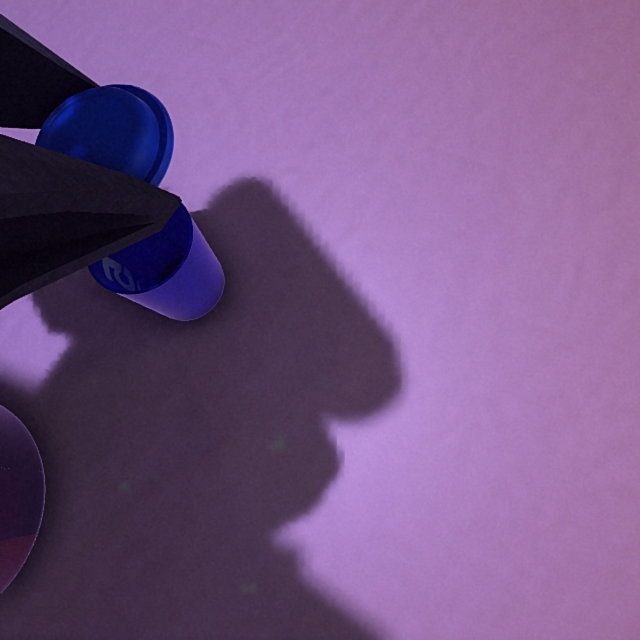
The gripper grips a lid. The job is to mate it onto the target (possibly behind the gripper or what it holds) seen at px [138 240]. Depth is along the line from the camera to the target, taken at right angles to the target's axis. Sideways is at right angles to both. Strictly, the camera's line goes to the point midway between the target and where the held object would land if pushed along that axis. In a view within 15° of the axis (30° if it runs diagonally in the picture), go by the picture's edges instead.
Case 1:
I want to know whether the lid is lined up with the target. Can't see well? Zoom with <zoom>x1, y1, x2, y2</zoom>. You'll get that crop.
<zoom>0, 20, 360, 380</zoom>
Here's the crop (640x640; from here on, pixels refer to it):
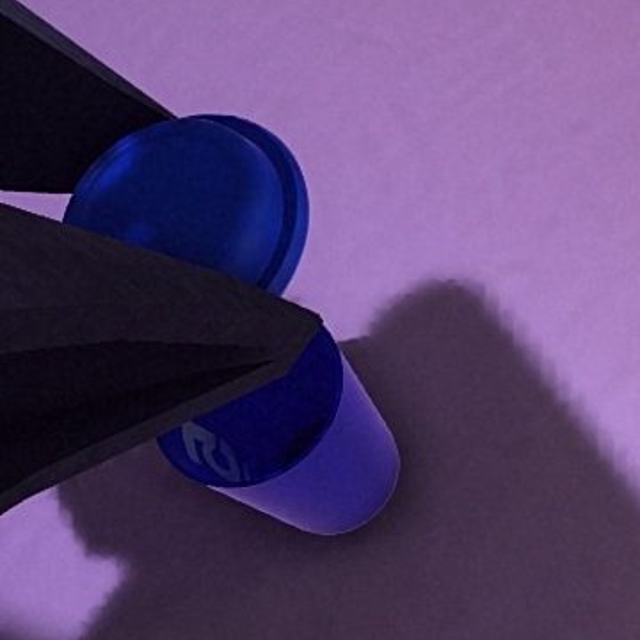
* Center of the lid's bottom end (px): (186, 243)
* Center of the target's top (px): (246, 391)
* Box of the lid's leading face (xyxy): [66, 123, 313, 371]
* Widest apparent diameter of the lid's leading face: 277 px
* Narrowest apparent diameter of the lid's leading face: 211 px
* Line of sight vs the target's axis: 37.2°
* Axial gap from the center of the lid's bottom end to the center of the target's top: 17 mm
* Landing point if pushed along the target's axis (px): (247, 308)
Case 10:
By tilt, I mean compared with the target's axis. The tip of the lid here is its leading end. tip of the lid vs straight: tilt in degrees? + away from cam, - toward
-2.0°
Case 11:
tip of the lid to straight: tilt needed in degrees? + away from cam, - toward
+2.0°
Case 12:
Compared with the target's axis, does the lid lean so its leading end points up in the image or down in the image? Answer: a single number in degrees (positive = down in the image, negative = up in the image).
-3.8
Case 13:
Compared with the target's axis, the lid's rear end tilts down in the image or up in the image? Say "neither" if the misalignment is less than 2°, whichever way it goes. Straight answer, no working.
Down
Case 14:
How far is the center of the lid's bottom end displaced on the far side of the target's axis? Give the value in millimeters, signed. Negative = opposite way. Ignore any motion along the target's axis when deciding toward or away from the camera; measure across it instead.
11
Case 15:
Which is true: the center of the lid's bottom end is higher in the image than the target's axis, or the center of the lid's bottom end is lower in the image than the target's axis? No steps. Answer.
Higher
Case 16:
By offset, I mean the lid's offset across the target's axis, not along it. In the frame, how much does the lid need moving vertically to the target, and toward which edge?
9 mm, toward the bottom edge
